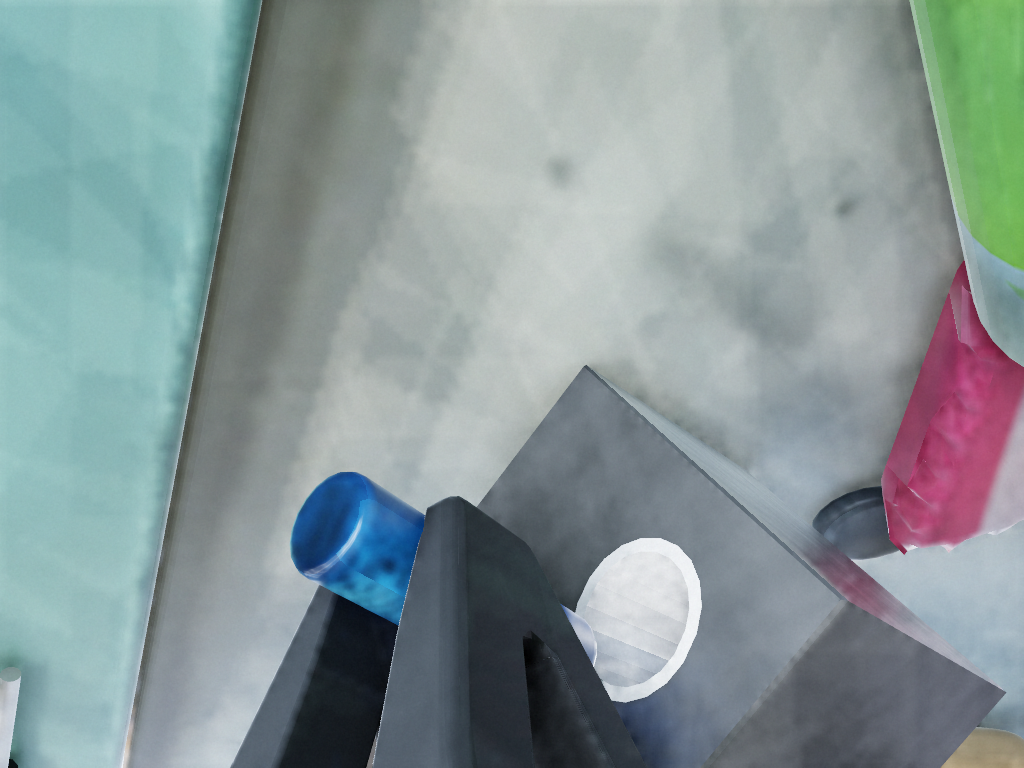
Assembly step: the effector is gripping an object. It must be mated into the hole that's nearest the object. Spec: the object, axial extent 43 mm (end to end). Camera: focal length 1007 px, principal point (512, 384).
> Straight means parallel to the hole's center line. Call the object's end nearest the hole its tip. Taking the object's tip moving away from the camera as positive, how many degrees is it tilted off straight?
7°

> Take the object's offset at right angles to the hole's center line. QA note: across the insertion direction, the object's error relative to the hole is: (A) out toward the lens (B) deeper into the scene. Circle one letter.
B

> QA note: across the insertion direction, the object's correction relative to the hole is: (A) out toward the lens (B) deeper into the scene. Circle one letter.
A

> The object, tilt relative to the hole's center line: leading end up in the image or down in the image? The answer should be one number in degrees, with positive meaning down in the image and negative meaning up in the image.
6

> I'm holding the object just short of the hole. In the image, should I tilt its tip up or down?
Up

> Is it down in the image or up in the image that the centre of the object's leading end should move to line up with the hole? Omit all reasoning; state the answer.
Up

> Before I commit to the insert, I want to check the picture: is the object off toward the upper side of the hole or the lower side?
It's off toward the lower side in the picture.

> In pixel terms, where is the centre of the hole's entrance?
(633, 617)

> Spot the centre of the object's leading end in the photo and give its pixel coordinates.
(564, 659)

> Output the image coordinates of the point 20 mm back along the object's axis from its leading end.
(467, 605)

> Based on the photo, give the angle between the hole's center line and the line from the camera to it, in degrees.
40 deg

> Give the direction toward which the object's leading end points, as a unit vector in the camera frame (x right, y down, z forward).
[0.55, 0.48, 0.68]

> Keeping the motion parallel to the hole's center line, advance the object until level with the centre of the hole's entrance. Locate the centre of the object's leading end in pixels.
(575, 663)

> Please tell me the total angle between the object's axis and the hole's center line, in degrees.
9 deg
